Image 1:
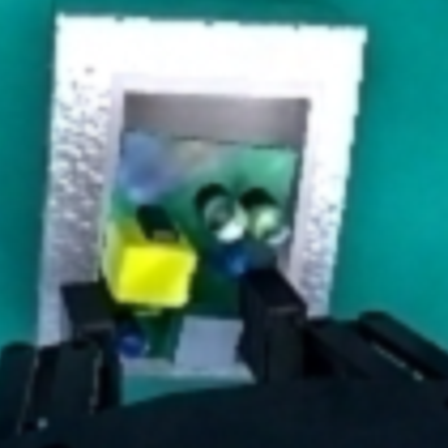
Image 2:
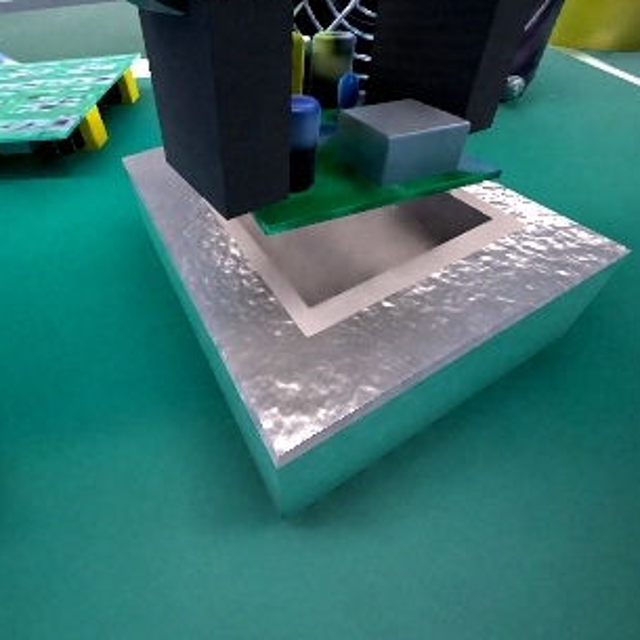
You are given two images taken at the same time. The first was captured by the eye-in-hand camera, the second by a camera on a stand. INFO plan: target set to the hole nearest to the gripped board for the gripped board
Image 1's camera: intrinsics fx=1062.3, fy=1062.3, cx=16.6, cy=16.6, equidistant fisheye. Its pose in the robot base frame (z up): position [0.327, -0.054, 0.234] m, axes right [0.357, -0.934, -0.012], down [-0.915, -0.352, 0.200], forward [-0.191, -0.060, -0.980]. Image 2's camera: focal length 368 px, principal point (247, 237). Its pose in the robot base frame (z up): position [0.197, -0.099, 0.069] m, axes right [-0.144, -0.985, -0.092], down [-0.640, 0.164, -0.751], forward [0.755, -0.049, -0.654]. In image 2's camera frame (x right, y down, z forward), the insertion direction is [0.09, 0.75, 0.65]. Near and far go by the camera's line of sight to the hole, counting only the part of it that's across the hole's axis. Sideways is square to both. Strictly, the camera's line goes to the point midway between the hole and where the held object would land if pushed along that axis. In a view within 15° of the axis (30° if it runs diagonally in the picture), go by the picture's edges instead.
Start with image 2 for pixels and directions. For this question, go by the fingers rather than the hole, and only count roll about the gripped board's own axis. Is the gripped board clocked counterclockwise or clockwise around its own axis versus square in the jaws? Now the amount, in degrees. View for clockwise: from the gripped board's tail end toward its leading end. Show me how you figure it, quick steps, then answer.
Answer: Across its leading end, its midline runs from (210, 157) to (391, 124)
Square in the fingers, that would run from (217, 164) to (380, 119)
So it's rolled about 10° clockwise
Final answer: 10 deg clockwise
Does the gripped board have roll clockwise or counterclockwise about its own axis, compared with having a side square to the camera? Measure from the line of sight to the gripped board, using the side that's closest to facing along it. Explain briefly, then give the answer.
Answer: Across its leading end, its midline runs from (210, 157) to (391, 124)
Square to the camera, that would run from (209, 137) to (413, 142)
So it's rolled about 29° counterclockwise
Final answer: counterclockwise
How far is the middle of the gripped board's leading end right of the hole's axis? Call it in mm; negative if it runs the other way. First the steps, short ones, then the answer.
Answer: Leading end at (307, 139), hole at (319, 187)
Gap along the axis ≈ 14.3 mm
Pushed straight in, it lands at (306, 204)
Its miss has a component of 12.6 px left
Scale that way ≈ 4.84 px/mm
Offset = 12.6 / 4.84 = 2.6 mm
Final answer: -2.6
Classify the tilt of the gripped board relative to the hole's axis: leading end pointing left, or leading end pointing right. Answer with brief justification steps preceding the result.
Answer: Leading end at (307, 139)
10 mm back along its center line: (311, 80)
If it were straight, that would be at (308, 82)
The difference has a component of 3.0 px right
At about 6.27 px/mm, that's 3.0 / 6.27 = 0.5 mm
Its tail end leans asin(0.5 / 10) = 3° that way, so its leading end points left
Final answer: left
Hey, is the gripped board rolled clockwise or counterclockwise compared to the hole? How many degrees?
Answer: 6 deg clockwise
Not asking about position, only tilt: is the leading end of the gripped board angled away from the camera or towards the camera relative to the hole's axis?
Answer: towards
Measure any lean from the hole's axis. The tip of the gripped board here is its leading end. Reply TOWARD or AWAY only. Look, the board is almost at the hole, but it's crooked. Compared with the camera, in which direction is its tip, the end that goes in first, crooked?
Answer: TOWARD
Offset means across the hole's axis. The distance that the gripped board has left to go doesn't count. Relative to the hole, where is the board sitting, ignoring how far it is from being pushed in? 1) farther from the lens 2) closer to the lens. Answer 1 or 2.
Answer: 2
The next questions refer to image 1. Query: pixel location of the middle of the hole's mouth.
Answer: (207, 211)
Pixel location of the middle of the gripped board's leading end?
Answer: (188, 252)
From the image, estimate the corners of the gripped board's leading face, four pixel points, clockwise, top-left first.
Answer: (123, 129), (296, 149), (246, 362), (81, 351)
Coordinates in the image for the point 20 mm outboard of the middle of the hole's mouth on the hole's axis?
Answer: (223, 248)
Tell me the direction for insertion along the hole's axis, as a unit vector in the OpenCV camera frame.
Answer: [0.01, -0.20, 0.98]
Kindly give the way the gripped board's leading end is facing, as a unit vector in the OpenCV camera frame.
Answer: [-0.08, -0.16, 0.98]
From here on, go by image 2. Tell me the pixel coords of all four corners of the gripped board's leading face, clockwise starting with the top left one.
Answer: (180, 114), (327, 92), (500, 178), (265, 237)
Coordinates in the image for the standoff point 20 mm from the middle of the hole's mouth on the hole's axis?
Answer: (323, 94)
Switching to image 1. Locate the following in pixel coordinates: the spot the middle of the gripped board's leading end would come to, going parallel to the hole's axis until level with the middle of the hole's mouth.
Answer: (179, 225)
